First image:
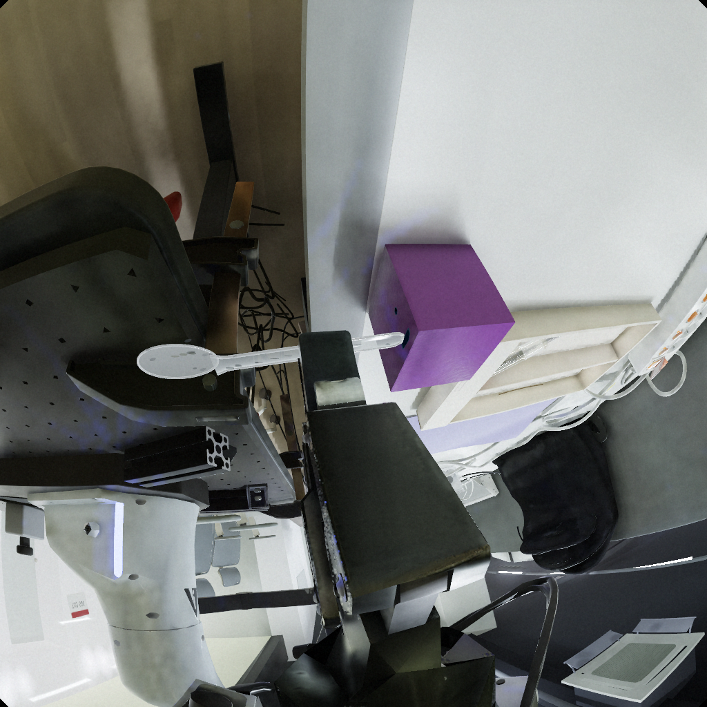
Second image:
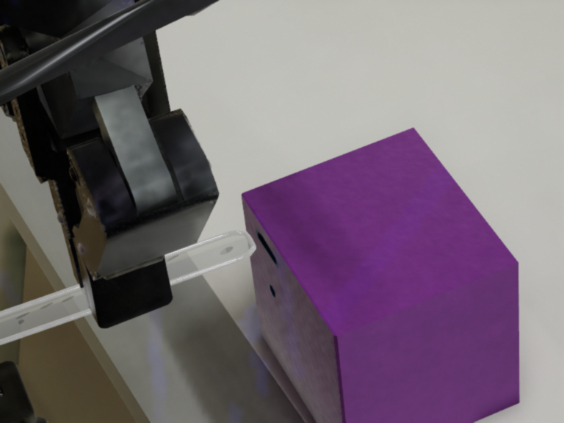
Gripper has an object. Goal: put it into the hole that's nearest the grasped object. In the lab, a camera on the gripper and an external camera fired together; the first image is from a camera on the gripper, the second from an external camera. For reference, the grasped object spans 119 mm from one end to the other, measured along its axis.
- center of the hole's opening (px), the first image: (405, 339)
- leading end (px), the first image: (402, 339)
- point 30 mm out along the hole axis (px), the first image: (342, 346)
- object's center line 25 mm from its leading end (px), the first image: (349, 345)
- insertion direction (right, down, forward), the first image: [0.97, -0.11, 0.21]
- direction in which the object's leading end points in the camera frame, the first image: [0.97, -0.12, 0.22]
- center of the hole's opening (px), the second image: (266, 246)
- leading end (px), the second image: (251, 238)
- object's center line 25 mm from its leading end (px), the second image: (165, 270)
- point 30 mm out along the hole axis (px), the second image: (163, 287)
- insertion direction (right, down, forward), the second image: [0.91, -0.35, 0.24]
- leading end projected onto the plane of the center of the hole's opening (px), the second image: (261, 235)
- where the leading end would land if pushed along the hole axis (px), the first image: (408, 338)
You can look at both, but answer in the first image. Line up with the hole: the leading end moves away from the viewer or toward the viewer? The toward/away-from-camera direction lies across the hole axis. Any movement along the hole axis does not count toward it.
away
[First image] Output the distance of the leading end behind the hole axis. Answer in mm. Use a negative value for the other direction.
-3.6
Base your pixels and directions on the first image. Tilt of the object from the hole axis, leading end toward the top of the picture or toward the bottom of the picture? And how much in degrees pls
up, 1°
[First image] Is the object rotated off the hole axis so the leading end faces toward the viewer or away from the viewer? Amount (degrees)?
away, 1°
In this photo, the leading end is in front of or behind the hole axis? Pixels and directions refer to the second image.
behind
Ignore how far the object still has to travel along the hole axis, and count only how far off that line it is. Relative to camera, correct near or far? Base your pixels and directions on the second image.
Near
